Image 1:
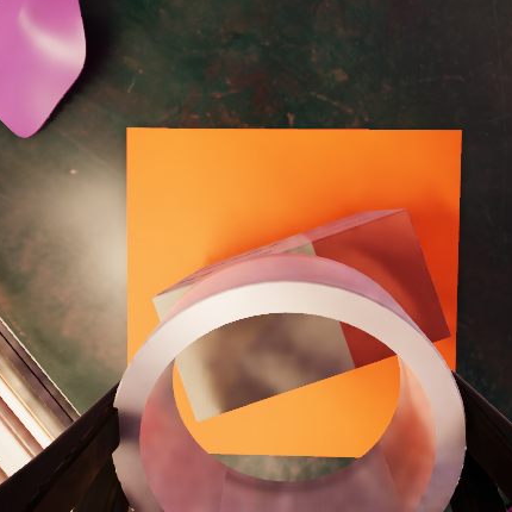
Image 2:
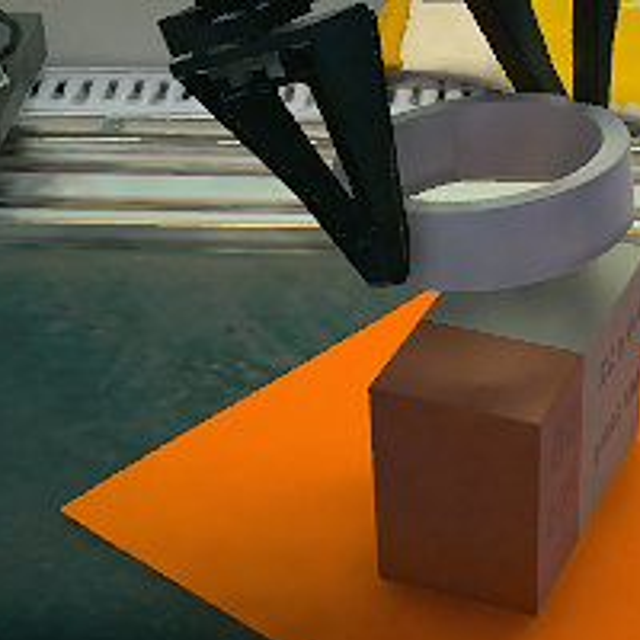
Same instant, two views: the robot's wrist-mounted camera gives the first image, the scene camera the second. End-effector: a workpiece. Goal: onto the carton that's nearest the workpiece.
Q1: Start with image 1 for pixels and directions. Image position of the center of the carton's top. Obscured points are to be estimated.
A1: [300, 317]
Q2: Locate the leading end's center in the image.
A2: [286, 385]
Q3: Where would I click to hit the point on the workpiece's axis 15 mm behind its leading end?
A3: [286, 422]
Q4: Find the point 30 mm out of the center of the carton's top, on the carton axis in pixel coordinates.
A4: [305, 350]
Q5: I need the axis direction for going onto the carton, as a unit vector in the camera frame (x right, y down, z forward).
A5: [0.02, -0.03, 1.00]
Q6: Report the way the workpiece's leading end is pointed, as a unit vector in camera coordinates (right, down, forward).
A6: [0.01, -0.17, 0.98]
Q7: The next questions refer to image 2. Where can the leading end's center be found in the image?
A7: [490, 225]
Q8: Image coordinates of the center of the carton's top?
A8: [516, 312]
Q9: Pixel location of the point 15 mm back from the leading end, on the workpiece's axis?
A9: [483, 177]
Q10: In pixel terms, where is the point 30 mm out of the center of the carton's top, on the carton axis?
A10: [517, 223]
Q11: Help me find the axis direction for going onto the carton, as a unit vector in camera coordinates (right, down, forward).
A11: [-0.03, 0.75, 0.66]
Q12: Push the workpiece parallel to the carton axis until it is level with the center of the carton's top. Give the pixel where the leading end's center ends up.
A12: [490, 288]
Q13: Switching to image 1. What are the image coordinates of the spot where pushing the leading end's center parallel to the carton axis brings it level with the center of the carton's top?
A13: [286, 356]
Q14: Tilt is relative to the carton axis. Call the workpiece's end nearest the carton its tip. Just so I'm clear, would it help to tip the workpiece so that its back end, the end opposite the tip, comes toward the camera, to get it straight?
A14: Yes
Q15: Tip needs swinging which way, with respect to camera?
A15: Away from the camera.
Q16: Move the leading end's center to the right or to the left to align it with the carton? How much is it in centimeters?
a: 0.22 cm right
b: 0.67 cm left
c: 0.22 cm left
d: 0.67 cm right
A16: d
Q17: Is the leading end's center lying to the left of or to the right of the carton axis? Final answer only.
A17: left
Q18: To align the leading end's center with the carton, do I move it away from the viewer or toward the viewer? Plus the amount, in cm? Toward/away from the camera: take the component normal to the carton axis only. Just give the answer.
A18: 1.46 cm toward
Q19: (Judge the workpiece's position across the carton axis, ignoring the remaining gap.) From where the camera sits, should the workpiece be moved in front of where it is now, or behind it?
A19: in front
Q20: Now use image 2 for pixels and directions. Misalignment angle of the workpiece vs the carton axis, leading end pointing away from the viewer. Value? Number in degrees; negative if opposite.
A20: -5
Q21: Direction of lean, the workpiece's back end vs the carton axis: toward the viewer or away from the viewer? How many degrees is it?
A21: 5° away
